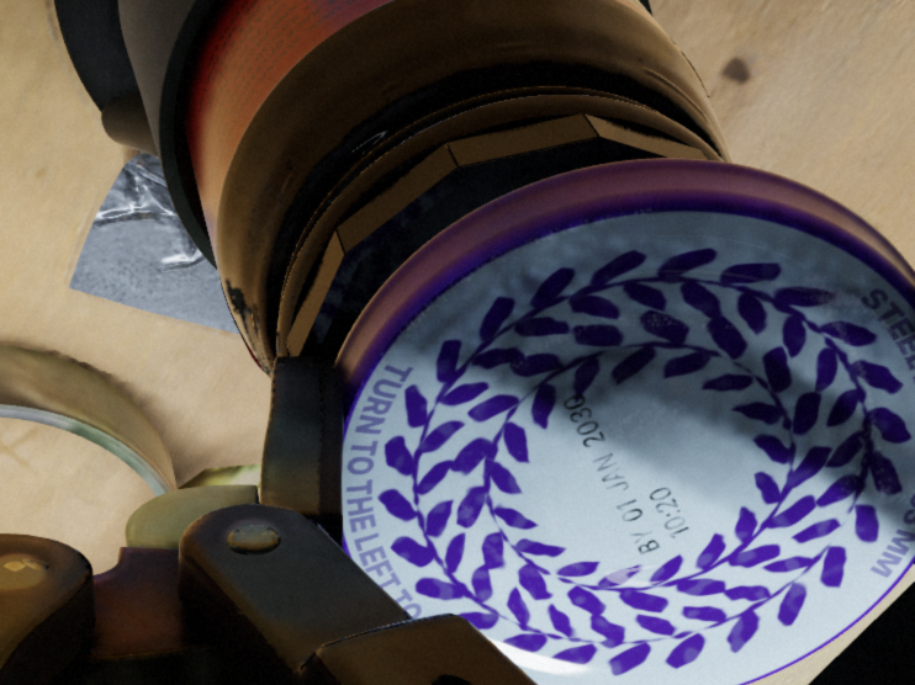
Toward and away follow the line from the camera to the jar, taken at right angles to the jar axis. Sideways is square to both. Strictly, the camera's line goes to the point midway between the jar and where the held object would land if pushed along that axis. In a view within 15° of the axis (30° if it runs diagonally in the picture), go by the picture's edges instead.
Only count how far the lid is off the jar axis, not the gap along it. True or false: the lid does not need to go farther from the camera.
False
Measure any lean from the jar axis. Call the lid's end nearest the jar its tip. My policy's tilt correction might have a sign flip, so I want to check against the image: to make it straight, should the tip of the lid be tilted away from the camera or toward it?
The tip should be tilted toward the camera.
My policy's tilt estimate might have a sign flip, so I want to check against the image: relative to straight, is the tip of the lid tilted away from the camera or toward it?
The tip is tilted away from the camera.
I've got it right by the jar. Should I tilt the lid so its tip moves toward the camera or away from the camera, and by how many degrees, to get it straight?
Tip toward the camera, 7°
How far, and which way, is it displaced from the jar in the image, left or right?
4.6 mm right
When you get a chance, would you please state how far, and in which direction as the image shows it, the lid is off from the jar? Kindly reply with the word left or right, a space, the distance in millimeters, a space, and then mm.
right 4.6 mm
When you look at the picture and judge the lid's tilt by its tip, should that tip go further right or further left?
The tip should go further left.
